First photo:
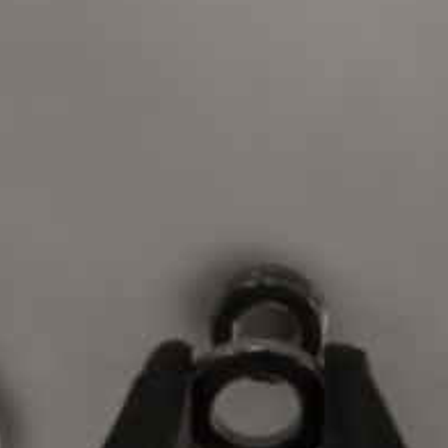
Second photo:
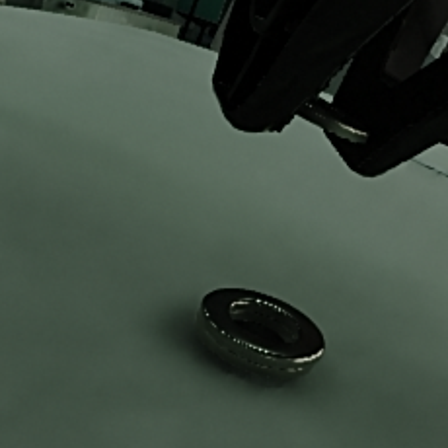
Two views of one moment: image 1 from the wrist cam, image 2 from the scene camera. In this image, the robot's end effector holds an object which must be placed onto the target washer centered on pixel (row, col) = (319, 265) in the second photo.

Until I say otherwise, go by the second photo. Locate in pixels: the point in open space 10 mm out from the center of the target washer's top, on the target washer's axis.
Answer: [289, 260]
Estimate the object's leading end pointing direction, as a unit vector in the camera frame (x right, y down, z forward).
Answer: [-0.48, 0.78, 0.41]
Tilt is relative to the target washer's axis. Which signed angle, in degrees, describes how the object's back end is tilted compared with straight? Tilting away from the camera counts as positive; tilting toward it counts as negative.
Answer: -2°
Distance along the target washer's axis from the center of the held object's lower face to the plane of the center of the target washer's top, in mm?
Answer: 30 mm
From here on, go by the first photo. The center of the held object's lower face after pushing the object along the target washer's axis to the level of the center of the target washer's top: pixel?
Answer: [271, 275]
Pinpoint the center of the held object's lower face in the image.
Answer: [256, 401]
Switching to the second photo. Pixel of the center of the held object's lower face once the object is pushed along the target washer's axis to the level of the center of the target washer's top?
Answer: [239, 283]
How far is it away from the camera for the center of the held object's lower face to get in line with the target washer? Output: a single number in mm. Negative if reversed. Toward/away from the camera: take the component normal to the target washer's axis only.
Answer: -9
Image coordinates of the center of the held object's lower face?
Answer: [306, 110]
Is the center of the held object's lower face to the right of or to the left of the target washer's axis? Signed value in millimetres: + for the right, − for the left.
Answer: -6
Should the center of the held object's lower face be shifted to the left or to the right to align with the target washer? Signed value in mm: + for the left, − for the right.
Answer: -6
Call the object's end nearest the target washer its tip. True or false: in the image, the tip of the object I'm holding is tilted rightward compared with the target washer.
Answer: False
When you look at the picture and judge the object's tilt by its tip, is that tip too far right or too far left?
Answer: The tip is too far left.
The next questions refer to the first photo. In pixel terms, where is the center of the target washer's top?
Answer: [267, 334]
